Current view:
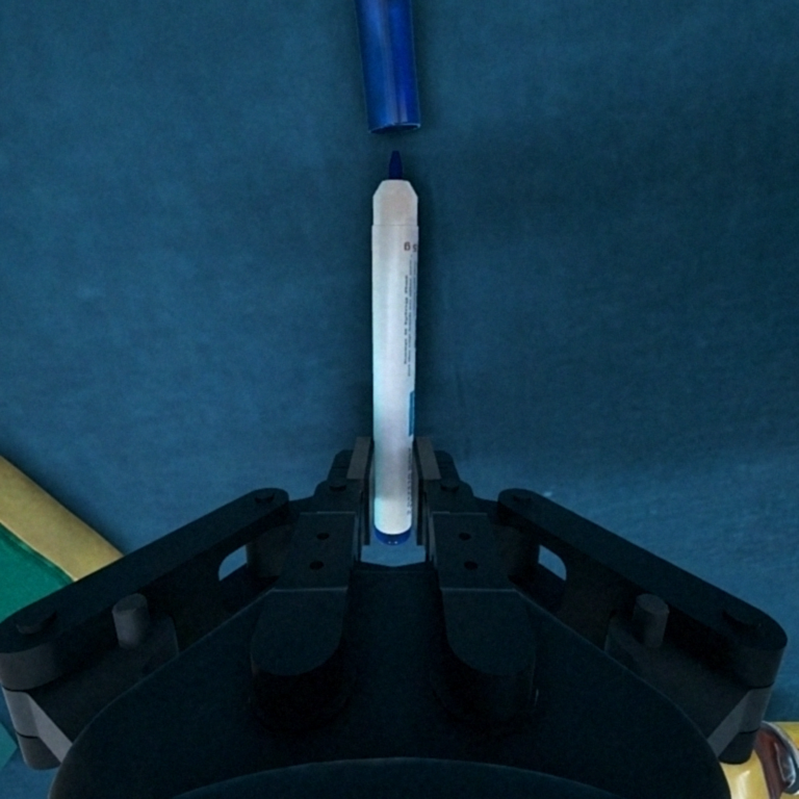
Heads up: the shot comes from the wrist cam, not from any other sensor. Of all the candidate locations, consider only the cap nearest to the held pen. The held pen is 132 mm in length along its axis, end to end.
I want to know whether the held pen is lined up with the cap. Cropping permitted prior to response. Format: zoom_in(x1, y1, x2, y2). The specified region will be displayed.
zoom_in(320, 100, 470, 250)
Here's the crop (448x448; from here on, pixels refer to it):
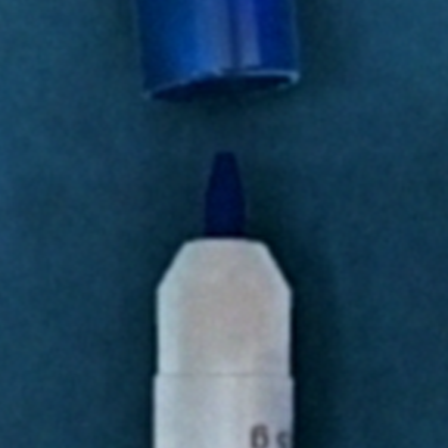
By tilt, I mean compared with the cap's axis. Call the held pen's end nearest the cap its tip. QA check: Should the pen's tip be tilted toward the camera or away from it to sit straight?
The tip should be tilted 7° toward the camera.
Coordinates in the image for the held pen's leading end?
(225, 154)
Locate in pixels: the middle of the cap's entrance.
(221, 88)
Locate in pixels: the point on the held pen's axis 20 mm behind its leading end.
(223, 376)
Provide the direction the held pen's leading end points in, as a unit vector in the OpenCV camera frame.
[0.01, -0.95, -0.32]
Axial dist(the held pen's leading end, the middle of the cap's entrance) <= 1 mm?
No
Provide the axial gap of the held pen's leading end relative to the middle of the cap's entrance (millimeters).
5.5 mm
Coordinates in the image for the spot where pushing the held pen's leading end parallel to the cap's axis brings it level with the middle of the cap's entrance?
(218, 88)
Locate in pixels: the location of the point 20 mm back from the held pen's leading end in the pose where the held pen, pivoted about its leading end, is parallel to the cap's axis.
(246, 375)
